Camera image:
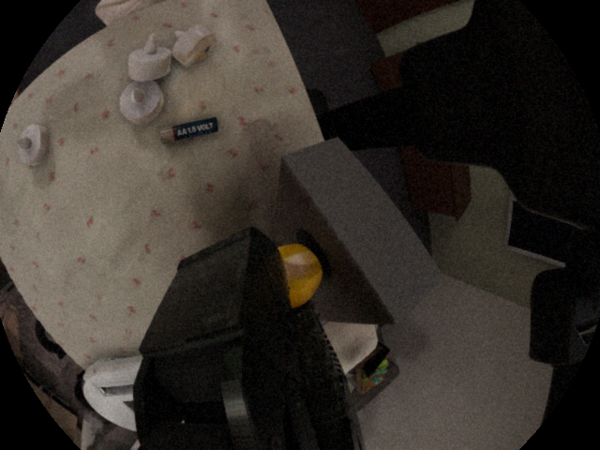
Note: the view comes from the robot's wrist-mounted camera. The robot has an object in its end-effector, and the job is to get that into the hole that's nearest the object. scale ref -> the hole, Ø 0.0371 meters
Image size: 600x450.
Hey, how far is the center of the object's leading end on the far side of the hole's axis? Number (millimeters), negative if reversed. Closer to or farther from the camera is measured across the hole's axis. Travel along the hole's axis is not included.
-10
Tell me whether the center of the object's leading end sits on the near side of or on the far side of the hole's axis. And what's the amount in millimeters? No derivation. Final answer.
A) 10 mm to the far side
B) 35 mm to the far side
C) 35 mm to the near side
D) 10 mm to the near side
D
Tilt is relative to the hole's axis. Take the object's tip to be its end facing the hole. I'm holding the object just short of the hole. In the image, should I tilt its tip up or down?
Down
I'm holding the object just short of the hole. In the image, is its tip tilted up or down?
Up
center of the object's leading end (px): [313, 257]
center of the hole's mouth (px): [312, 255]
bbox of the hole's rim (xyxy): [296, 228, 331, 281]
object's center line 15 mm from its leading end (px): [291, 273]
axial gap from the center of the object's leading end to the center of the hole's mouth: 4 mm
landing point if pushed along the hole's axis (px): [318, 254]
